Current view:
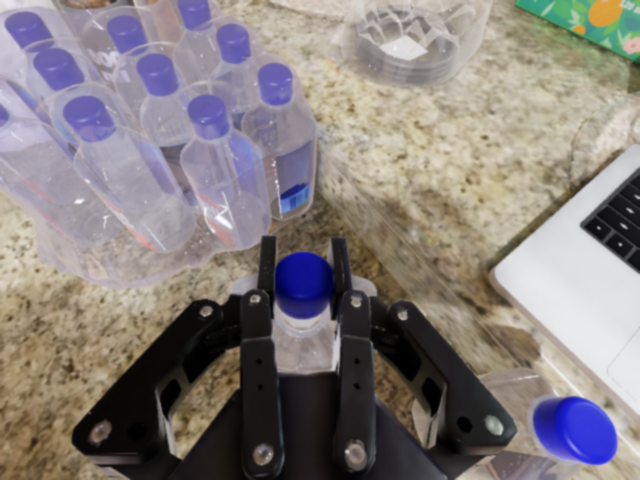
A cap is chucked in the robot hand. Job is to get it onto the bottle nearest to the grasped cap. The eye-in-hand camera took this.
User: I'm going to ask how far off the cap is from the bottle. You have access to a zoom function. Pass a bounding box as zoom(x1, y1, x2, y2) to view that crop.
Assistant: zoom(250, 260, 350, 360)
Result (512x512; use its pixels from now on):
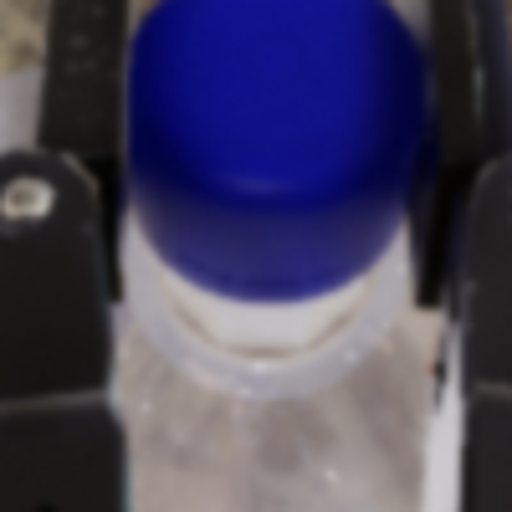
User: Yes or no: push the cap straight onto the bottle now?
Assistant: No. Swing the cap's top 13.4° toward the camera, pivoting on its leading end. Then guide it straight on.
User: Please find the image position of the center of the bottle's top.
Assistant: [266, 204]
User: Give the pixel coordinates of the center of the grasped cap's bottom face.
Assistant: [269, 176]
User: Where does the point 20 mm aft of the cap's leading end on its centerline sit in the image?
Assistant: [276, 63]
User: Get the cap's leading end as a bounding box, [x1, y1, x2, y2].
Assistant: [126, 61, 411, 305]
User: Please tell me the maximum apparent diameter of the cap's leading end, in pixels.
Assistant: 285 px
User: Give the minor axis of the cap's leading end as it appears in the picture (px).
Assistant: 244 px
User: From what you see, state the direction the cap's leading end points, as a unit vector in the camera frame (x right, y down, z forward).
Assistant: [-0.07, 0.66, 0.75]
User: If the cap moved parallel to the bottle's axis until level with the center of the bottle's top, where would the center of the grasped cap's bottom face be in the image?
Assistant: [269, 201]
